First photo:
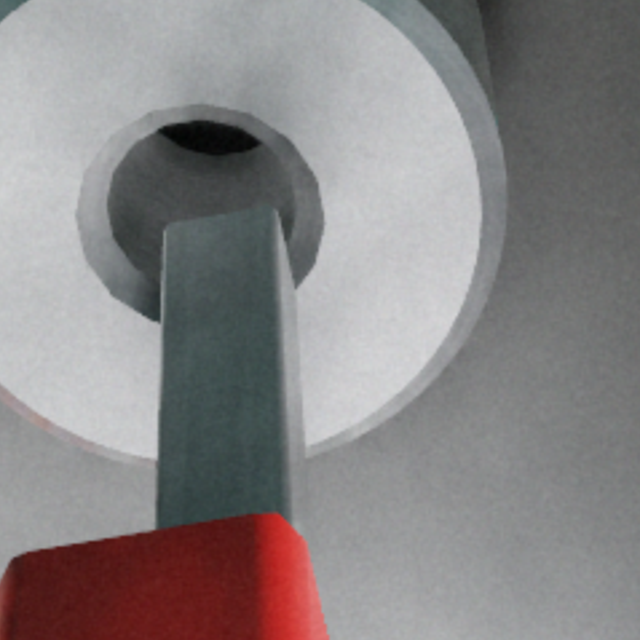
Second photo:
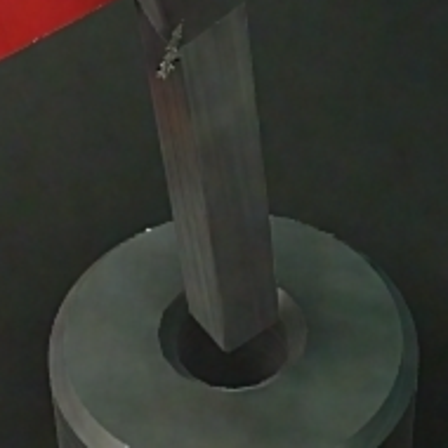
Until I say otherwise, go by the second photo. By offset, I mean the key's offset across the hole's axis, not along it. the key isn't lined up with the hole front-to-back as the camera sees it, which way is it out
forward, toward the camera

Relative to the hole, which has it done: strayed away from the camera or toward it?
toward

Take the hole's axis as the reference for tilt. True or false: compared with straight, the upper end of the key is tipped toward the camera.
True

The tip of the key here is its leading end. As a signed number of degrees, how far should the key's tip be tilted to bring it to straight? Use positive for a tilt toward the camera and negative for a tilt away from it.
+5°

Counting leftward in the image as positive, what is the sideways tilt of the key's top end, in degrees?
4°
